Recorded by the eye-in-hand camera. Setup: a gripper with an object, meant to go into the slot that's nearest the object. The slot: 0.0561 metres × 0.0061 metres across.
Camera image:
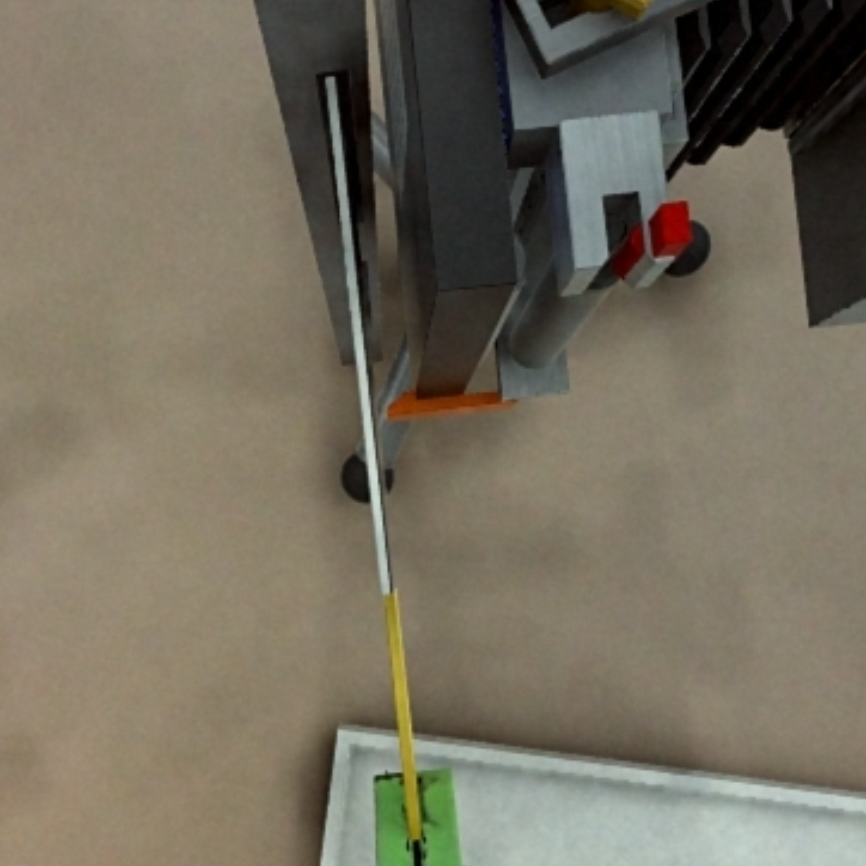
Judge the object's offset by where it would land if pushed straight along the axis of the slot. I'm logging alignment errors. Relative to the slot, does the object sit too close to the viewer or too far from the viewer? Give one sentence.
It sits too close to the viewer.

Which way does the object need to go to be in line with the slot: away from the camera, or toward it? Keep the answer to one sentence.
It needs to go away from the camera.

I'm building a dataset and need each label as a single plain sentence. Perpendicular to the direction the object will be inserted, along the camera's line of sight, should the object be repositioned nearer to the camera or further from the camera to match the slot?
It should be repositioned further from the camera.
